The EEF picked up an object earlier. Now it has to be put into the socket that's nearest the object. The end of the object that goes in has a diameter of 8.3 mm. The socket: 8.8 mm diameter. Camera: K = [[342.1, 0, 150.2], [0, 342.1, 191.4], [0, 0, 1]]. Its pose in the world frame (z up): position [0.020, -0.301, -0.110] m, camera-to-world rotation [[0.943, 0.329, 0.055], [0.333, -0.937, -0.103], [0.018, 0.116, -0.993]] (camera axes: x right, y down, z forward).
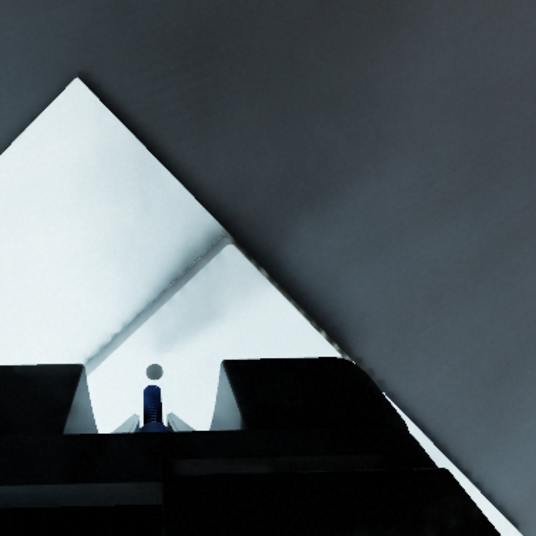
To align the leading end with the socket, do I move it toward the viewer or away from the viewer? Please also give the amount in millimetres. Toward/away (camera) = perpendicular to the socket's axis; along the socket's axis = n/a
away, 3.6 mm
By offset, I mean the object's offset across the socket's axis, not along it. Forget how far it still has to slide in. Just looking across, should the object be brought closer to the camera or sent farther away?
farther away
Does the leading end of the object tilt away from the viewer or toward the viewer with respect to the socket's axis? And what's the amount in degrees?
toward, 9°
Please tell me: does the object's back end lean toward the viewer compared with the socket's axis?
no
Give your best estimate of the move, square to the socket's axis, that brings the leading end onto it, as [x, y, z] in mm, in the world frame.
[2.8, -2.8, 0.0]
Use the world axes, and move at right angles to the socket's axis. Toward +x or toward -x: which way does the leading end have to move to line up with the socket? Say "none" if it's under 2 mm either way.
+x
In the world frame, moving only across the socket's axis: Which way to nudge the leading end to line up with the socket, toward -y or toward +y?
-y
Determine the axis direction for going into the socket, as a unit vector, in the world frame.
[0.00, 0.00, -1.00]
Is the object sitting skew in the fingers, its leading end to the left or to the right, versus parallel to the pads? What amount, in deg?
left, 1°
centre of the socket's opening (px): x=154, y=372
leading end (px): x=152, y=391
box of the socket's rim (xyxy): [145, 363, 163, 380]
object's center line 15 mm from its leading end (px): x=152, y=421
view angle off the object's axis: 46°
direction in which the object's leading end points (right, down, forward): [-0.02, -0.28, 0.96]
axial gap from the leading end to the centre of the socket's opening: 18.8 mm
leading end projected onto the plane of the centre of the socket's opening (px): x=151, y=365
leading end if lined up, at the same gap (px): x=155, y=398
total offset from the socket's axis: 4.0 mm
